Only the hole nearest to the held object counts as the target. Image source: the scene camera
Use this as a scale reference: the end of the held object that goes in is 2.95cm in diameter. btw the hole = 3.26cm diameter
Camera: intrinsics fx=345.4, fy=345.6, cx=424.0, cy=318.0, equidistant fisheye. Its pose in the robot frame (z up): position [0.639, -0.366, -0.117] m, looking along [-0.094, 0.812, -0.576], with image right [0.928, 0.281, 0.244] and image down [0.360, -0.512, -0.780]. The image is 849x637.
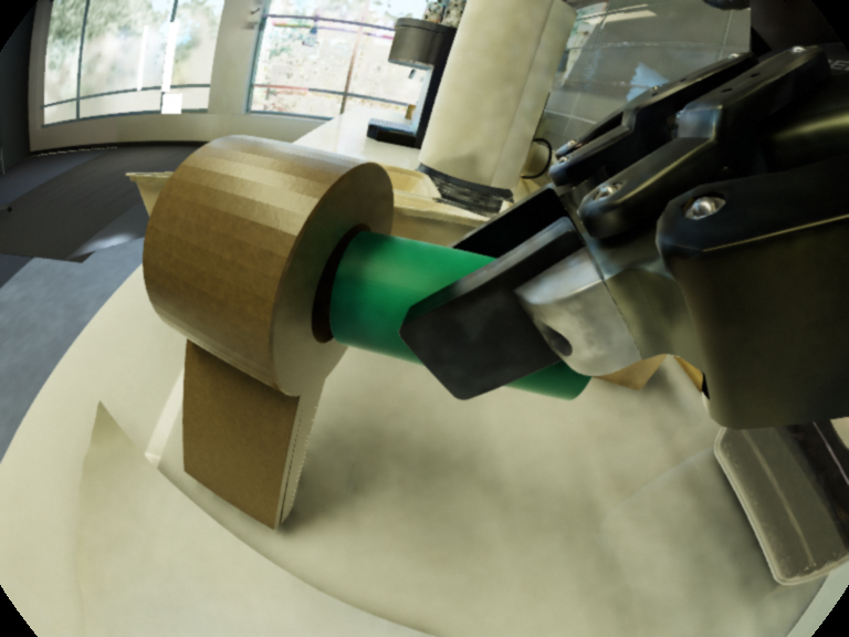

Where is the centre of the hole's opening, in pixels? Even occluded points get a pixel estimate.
x=345, y=284
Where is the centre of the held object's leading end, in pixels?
x=354, y=287
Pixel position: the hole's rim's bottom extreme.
x=323, y=343
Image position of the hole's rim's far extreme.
x=362, y=290
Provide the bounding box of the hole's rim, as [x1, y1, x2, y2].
[311, 223, 372, 343]
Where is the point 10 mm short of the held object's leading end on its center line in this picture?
x=391, y=296
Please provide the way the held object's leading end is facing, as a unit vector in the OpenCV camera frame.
[-0.97, -0.24, 0.11]
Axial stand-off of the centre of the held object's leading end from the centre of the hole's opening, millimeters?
2.6 mm
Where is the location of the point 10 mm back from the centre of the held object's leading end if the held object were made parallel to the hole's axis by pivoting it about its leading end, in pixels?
x=389, y=301
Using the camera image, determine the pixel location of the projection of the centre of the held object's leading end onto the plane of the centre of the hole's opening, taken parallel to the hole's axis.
x=345, y=284
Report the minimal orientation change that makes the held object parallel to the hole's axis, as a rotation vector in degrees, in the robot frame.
[0, 7, -4]
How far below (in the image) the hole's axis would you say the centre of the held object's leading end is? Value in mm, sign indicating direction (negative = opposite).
0.0
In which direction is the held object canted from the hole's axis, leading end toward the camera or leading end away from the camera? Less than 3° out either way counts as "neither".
neither
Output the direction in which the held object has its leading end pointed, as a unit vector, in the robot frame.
[-0.99, -0.06, -0.12]
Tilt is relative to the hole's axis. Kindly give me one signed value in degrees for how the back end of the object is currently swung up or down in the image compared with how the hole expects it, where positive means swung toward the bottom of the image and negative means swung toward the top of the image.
-7°
